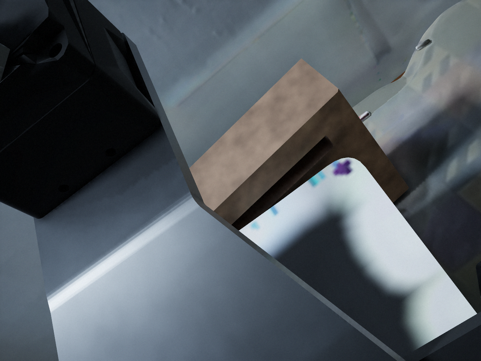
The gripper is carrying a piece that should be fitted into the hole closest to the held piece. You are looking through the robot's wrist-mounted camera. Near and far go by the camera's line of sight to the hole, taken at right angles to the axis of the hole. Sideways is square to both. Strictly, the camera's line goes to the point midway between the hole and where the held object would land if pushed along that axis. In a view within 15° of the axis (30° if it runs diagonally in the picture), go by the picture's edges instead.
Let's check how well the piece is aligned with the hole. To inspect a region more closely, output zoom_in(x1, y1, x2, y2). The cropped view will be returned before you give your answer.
zoom_in(140, 80, 400, 340)
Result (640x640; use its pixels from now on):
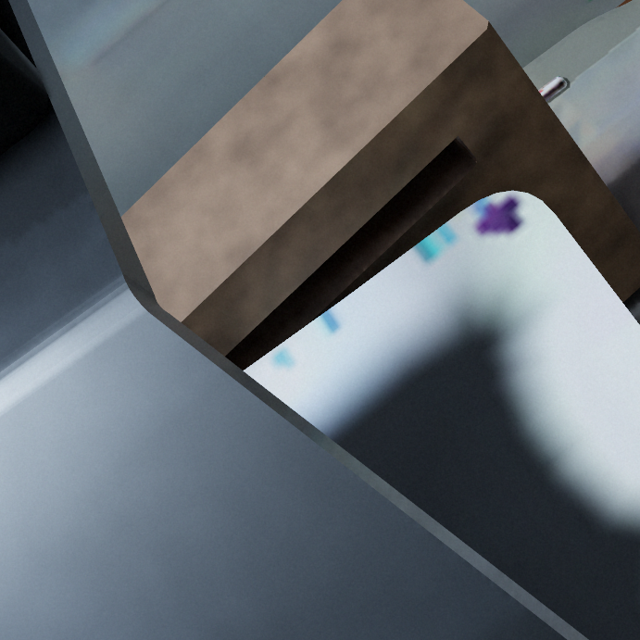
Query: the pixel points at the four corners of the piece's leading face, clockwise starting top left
(199, 400), (493, 185), (513, 209), (225, 417)
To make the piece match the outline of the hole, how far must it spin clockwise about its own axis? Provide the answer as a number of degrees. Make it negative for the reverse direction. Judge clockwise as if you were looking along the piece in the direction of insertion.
-1
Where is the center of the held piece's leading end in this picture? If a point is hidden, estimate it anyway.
(353, 306)
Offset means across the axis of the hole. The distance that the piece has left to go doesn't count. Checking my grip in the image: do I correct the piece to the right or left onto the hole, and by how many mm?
Left, 5.0 mm
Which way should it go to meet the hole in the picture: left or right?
Left
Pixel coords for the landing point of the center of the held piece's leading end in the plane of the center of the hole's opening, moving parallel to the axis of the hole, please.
(342, 293)
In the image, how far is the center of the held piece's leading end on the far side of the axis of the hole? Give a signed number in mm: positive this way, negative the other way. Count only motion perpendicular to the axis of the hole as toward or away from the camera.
4.1
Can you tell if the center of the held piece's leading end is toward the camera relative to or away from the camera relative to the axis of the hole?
away
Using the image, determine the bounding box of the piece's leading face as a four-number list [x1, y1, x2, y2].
[199, 185, 513, 417]
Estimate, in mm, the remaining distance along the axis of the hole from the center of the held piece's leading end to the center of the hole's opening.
3.6 mm
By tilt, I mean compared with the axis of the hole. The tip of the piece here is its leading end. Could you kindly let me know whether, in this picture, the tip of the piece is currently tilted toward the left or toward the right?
The tip is tilted toward the right.
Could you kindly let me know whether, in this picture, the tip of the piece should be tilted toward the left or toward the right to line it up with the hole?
The tip should be tilted toward the left.
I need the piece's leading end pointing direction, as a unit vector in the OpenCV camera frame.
[-0.31, -0.66, 0.68]
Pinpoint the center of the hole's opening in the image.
(308, 300)
